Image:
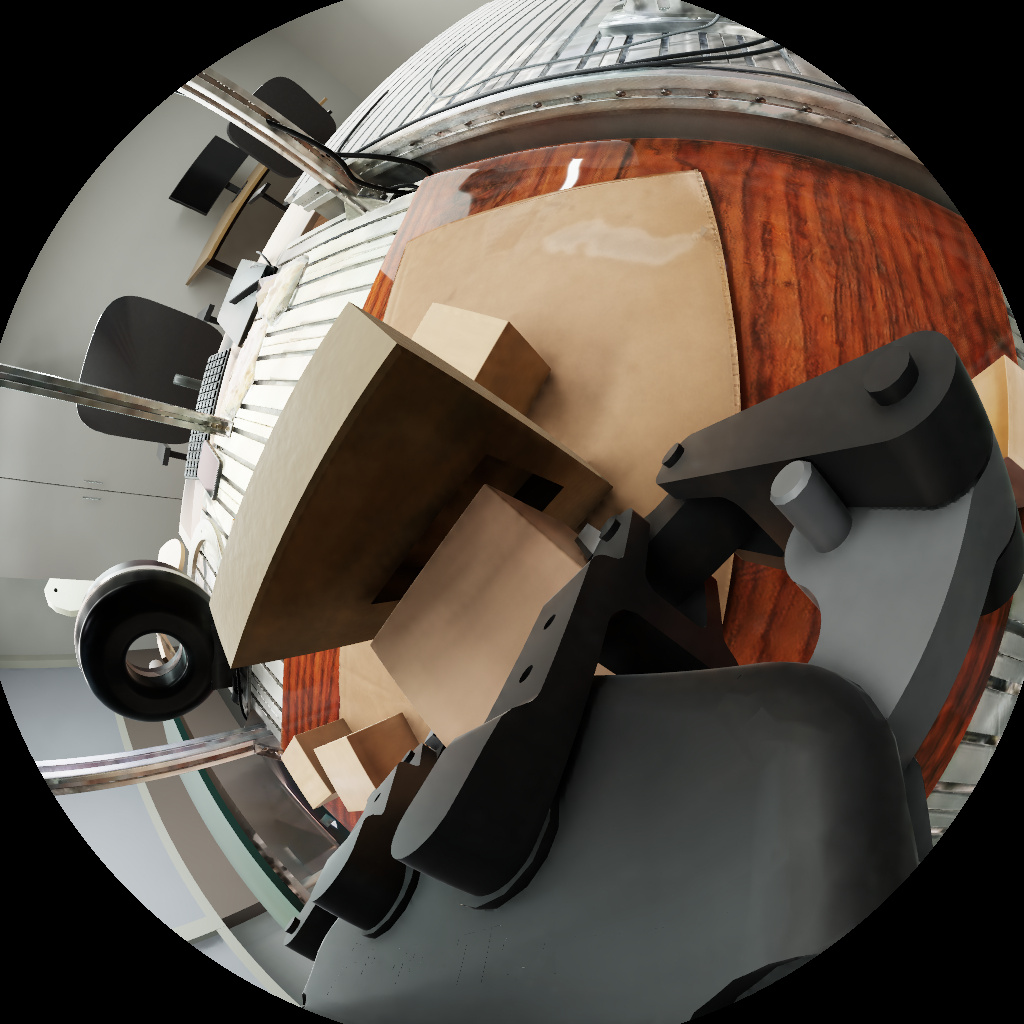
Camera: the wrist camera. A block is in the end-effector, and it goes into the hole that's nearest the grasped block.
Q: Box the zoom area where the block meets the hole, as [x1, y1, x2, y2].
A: [210, 340, 670, 800]
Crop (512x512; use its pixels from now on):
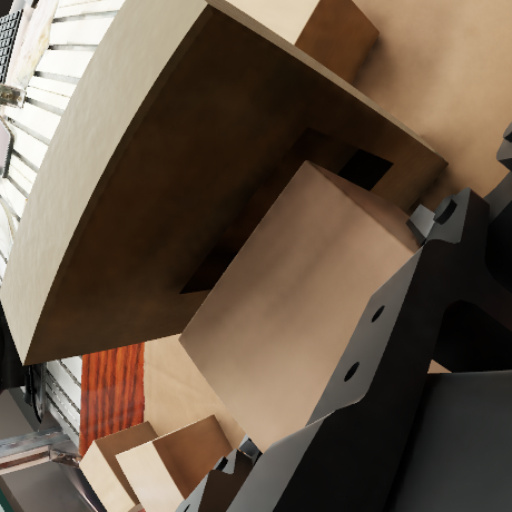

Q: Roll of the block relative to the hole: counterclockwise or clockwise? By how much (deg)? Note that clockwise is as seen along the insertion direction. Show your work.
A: Across its leading end, its midline runs from (246, 331) to (359, 185)
Matched to the hole, that would run from (251, 330) to (355, 184)
So it's rolled about 5° clockwise
Answer: Clockwise, 5°

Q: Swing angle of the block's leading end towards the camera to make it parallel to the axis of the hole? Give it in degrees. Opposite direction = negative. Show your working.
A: Leading end at (298, 263)
20 mm back along its center line: (344, 310)
If it were straight, that would be at (341, 315)
The difference has a component of 1.2 px closer to the camera
At about 0.55 px/mm, that's 1.2 / 0.55 = 2.2 mm
Its rear end leans asin(2.2 / 20) = 6° that way, so its leading end points farther from the camera
Answer: 6

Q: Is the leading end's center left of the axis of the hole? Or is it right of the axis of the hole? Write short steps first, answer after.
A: Leading end at (298, 263), hole at (298, 221)
Gap along the axis ≈ 10.8 mm
Pushed straight in, it lands at (277, 237)
Its miss has a component of 26.1 px left
Scale that way ≈ 3.24 px/mm
Offset = 26.1 / 3.24 = 8.1 mm
Answer: Left

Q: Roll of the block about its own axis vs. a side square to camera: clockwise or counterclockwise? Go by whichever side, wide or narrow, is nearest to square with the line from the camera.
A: Counterclockwise

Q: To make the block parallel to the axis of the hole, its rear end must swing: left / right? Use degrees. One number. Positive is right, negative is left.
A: -4

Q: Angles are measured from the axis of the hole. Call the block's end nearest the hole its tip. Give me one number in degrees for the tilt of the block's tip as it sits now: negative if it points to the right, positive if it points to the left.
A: +4°

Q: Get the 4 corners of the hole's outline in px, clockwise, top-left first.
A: (307, 126), (394, 163), (294, 275), (178, 294)

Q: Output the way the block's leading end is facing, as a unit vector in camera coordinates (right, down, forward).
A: [-0.67, -0.58, 0.46]
